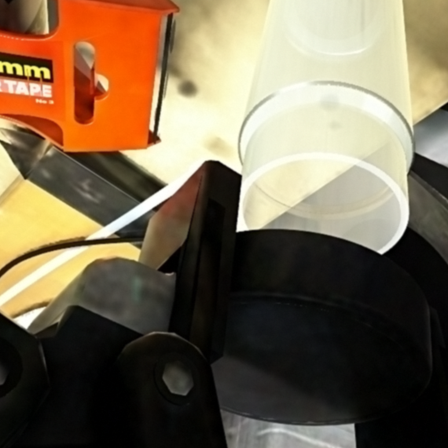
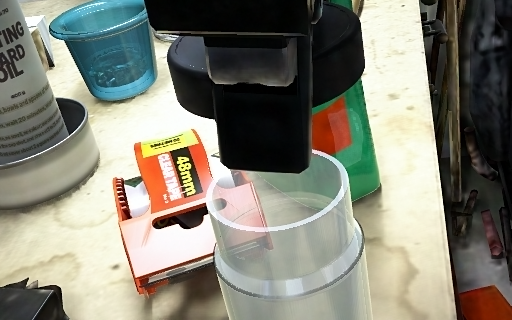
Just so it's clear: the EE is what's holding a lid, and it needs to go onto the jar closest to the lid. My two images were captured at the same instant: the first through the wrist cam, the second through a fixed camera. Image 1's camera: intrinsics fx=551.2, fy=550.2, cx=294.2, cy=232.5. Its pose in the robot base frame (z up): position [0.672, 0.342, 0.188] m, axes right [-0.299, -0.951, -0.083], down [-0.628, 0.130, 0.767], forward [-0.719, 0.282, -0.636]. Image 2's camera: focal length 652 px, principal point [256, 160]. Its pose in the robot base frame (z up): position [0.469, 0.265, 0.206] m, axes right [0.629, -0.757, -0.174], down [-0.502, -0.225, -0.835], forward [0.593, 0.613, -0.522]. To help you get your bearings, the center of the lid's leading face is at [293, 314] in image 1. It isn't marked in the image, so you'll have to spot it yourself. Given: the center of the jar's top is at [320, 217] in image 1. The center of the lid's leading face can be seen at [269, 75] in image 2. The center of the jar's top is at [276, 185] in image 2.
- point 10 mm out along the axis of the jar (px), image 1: [318, 250]
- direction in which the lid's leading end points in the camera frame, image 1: [0.10, -0.76, 0.64]
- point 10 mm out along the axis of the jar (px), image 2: [270, 156]
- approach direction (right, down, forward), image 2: [0.17, 0.84, 0.52]
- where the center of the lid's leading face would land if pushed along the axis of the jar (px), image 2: [286, 171]
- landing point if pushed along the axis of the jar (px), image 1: [304, 197]
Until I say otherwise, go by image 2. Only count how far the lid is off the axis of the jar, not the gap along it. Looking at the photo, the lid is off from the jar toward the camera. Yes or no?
No
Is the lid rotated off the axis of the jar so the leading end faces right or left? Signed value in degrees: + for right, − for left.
0
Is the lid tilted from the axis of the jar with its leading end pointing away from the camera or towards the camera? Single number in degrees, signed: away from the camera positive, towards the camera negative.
-1
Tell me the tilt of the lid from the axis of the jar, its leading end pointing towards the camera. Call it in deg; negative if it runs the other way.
1
